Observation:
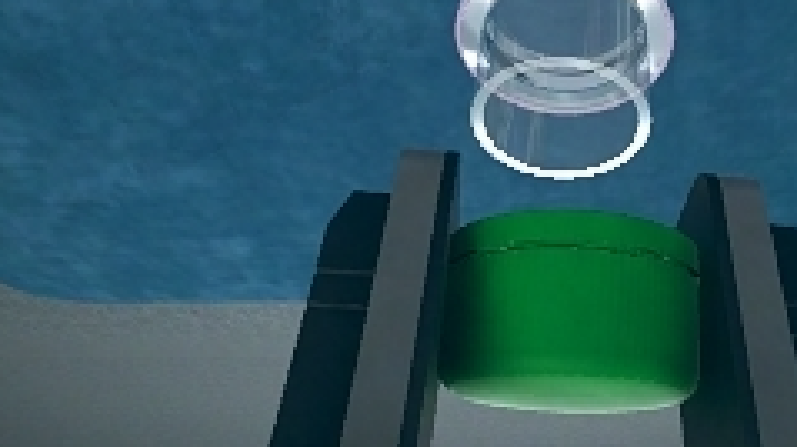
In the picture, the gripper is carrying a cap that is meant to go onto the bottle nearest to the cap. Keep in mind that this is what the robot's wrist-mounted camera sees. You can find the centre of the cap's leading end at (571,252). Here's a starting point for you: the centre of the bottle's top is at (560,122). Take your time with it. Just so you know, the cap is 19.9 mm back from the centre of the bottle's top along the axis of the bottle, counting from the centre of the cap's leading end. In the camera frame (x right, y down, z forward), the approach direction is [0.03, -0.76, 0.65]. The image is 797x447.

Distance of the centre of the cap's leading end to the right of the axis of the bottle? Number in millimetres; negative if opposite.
+2.1

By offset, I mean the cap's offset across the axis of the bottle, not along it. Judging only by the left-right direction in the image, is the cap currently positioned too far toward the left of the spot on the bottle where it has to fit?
No

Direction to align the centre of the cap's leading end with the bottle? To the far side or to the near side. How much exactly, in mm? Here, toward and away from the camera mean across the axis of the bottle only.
Near side, 1.5 mm

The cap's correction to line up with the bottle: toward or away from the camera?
Toward

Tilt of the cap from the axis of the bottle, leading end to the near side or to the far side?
Near side

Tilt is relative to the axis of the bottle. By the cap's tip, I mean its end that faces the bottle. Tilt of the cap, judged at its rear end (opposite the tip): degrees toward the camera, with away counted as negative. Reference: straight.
-15°
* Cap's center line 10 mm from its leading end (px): (569,334)
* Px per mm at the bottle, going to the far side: 4.8
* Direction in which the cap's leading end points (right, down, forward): [0.03, -0.90, 0.43]
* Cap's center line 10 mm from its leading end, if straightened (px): (569,326)
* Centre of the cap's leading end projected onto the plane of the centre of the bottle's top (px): (575,130)
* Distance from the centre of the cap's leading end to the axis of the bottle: 2.6 mm
